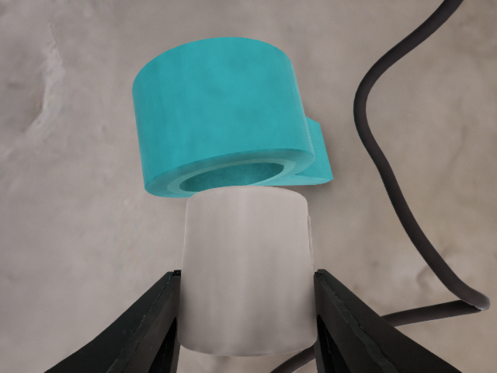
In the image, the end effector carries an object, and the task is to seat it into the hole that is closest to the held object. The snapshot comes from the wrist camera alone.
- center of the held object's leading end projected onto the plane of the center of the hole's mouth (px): x=239, y=165
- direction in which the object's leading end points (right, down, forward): [0.00, -0.95, 0.30]
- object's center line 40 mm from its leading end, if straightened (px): x=270, y=321
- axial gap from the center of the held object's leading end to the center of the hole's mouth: 14 mm
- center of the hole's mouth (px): x=232, y=179
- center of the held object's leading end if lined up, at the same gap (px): x=238, y=209
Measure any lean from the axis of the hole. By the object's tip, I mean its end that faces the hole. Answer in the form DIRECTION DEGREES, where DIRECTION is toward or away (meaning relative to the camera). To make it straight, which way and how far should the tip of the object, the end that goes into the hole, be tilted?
toward 8
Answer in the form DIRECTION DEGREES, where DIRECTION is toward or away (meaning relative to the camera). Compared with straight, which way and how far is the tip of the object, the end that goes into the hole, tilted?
away 8
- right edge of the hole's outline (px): x=284, y=169
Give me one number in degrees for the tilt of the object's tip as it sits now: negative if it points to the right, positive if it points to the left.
-11°
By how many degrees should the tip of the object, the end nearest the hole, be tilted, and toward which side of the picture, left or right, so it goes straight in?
11° to the left
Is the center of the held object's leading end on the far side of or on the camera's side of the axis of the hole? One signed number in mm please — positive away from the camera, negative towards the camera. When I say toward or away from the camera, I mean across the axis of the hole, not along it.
-21
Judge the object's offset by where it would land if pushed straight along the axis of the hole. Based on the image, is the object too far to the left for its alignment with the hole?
No
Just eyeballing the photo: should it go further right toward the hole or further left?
It should go further left.
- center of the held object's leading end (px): x=246, y=202
